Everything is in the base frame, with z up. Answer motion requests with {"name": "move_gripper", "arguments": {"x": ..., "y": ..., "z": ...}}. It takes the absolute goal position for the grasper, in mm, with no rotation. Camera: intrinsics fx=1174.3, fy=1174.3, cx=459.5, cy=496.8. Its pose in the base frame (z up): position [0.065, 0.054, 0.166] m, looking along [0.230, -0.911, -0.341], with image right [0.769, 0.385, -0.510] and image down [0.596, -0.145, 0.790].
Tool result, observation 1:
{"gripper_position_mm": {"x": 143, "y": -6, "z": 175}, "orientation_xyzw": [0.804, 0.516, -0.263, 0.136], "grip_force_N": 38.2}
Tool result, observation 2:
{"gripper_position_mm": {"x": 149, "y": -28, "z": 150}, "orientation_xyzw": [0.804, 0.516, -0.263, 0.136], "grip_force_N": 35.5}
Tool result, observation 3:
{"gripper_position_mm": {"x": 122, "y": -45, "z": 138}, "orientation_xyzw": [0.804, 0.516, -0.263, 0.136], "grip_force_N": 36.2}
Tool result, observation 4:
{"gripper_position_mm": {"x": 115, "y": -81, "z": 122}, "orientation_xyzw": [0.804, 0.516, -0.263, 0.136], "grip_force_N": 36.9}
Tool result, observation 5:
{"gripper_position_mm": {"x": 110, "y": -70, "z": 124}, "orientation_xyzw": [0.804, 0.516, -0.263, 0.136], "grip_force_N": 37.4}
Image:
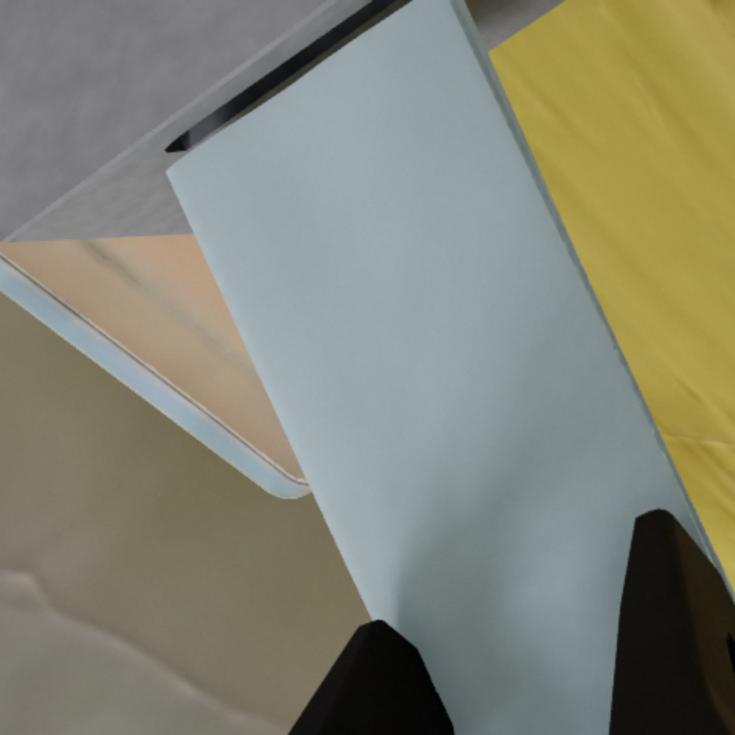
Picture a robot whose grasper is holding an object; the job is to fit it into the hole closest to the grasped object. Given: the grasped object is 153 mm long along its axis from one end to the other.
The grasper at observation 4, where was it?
{"x": 115, "y": -81, "z": 122}
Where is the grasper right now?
{"x": 110, "y": -70, "z": 124}
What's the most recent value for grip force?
37.4 N
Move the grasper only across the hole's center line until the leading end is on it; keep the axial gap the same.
{"name": "move_gripper", "arguments": {"x": 111, "y": -72, "z": 121}}
